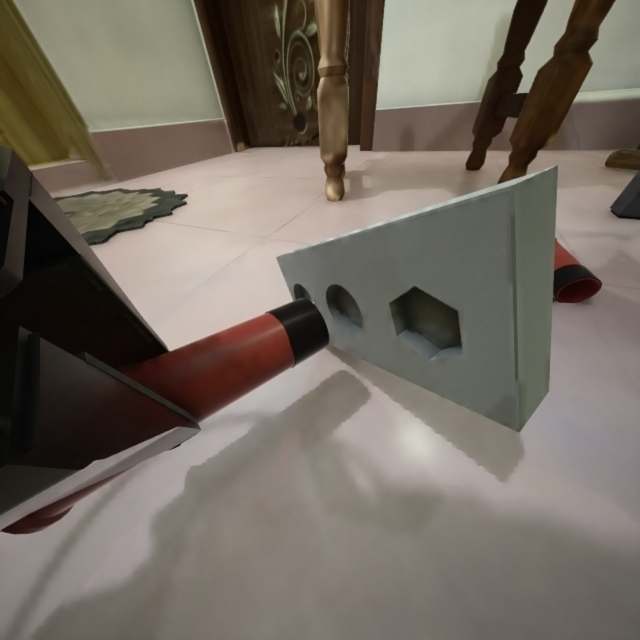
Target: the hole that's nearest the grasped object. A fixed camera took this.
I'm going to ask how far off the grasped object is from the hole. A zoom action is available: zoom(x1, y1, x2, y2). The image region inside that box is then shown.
zoom(140, 220, 430, 510)
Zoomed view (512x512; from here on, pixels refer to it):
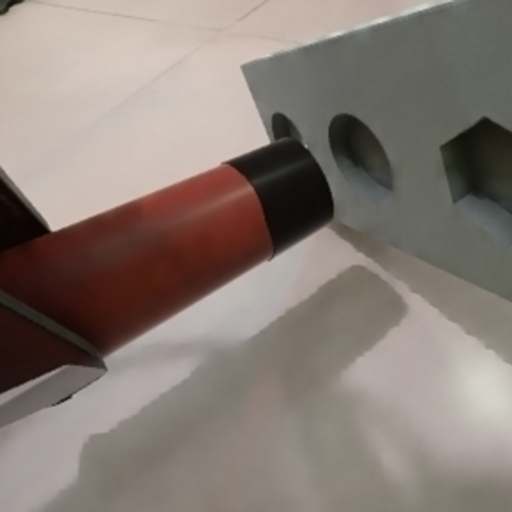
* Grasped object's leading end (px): (304, 182)
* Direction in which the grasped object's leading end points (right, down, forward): [0.80, -0.40, 0.44]
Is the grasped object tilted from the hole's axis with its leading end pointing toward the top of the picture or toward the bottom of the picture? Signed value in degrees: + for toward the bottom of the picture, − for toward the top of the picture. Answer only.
2
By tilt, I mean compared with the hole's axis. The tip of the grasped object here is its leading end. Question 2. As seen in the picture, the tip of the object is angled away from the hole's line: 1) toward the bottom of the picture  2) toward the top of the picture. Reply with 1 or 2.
1
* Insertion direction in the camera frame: [0.81, -0.45, 0.38]
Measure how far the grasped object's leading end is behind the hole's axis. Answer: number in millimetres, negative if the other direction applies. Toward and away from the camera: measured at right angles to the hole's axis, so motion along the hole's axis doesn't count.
1.2
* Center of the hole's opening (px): (358, 159)
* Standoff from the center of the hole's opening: 22.9 mm
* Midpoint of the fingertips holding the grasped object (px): (27, 327)
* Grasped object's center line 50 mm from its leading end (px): (167, 250)
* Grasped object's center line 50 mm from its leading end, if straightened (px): (170, 256)
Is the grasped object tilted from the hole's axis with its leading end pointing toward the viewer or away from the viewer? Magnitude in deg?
Away, 4 degrees
